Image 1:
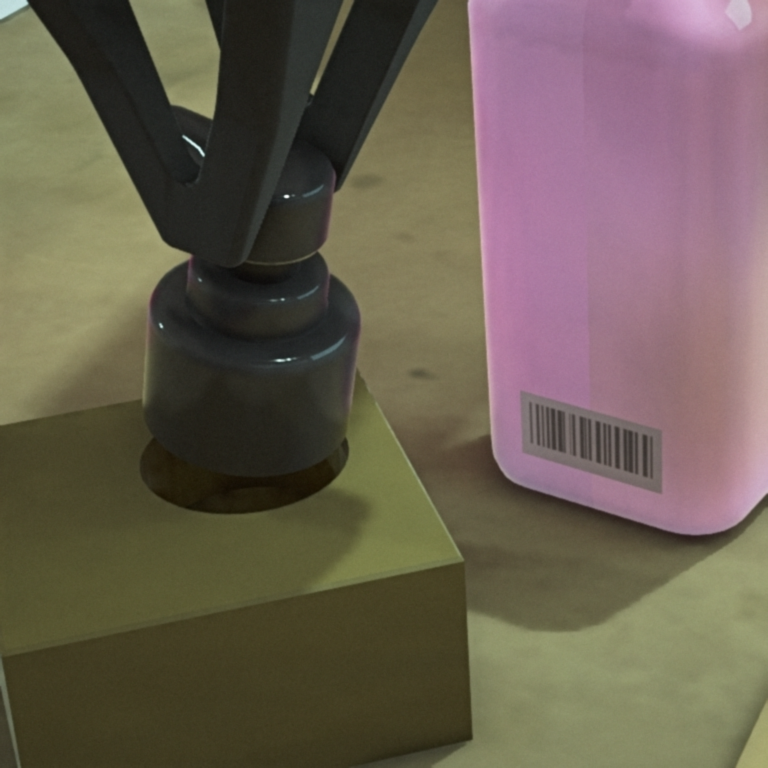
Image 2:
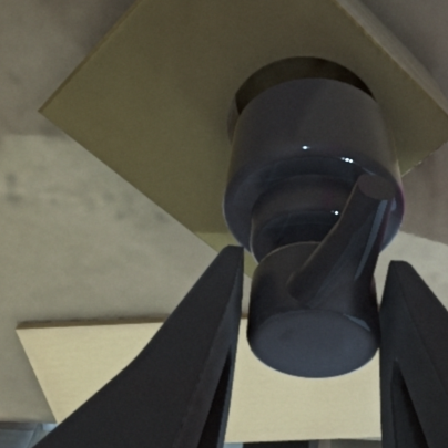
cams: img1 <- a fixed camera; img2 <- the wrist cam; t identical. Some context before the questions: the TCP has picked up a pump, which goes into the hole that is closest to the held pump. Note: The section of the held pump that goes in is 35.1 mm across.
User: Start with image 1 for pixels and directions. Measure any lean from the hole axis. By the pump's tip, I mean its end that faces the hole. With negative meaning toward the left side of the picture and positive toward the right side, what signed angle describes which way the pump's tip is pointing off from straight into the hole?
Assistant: -9°
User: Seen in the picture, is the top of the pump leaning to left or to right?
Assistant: right
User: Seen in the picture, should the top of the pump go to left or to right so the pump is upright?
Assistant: left
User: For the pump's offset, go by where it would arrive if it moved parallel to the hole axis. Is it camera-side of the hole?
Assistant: No.
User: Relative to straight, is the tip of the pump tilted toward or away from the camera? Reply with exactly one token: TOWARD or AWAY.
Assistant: AWAY
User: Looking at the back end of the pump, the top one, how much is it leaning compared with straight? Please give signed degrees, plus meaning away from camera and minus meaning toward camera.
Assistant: -7°
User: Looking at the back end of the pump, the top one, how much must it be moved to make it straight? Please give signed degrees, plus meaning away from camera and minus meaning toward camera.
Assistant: +7°
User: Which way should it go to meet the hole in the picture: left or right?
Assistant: Left
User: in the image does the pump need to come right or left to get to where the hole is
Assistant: left
